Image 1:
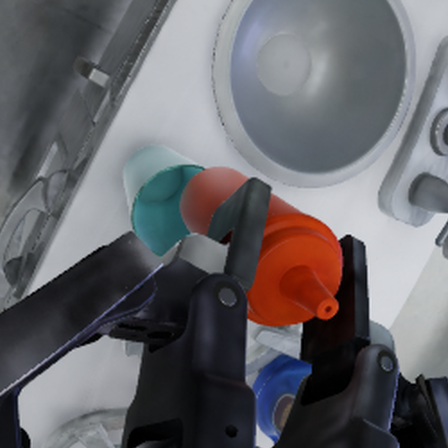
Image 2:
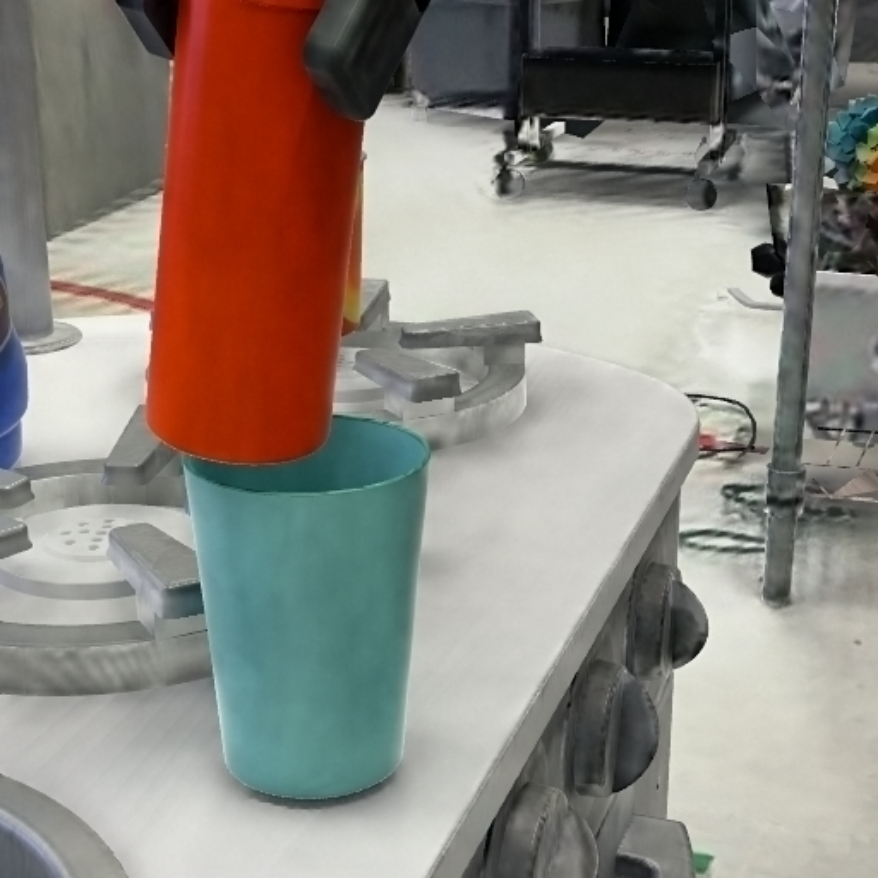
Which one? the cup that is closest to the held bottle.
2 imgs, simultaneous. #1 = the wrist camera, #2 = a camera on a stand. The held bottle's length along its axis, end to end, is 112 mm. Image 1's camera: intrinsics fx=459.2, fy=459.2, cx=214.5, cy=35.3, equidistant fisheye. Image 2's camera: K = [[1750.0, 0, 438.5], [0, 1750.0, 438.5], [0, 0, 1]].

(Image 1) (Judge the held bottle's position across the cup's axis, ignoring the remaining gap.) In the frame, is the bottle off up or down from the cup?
up
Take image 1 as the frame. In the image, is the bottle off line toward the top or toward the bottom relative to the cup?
Toward the top
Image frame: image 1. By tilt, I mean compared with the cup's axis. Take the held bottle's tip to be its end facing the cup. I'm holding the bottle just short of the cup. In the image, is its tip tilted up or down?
Down
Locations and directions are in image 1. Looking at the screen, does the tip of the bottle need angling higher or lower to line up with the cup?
Higher
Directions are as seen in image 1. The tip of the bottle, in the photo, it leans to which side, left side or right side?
right
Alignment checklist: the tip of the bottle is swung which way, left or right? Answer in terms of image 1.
right
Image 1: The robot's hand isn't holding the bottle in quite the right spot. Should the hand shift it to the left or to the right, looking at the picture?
It should shift it to the left.
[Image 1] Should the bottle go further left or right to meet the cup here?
left
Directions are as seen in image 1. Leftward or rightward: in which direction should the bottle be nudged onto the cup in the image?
Leftward
